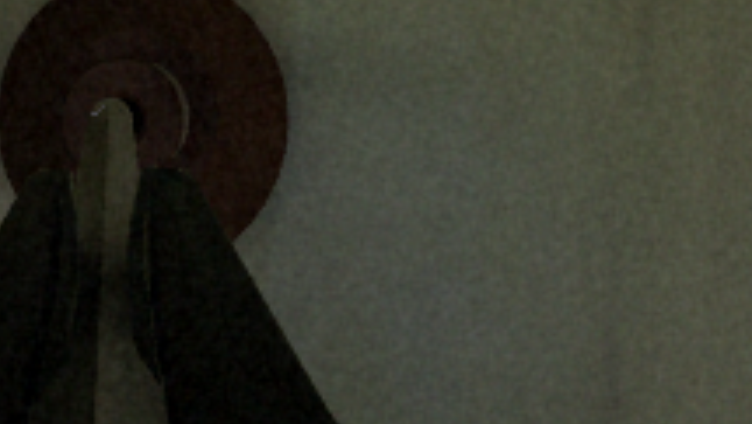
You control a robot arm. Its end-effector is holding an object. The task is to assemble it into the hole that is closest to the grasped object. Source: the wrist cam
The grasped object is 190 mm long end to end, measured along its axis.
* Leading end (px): (110, 116)
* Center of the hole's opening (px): (120, 120)
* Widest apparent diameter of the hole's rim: 53 px
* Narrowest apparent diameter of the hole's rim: 49 px
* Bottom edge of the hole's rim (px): (120, 147)
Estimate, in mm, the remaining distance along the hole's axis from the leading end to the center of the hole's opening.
Hard to tell when looking along the axis: about 24 to 50 mm. A look from the side would help.
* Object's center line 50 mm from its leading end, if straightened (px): (75, 124)
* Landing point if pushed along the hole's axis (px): (127, 112)
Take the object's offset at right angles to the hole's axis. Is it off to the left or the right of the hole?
right
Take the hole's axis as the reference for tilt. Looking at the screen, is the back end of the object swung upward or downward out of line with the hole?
downward
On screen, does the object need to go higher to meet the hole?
No
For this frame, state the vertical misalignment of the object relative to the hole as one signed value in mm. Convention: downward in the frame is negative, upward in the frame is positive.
+1.7 mm
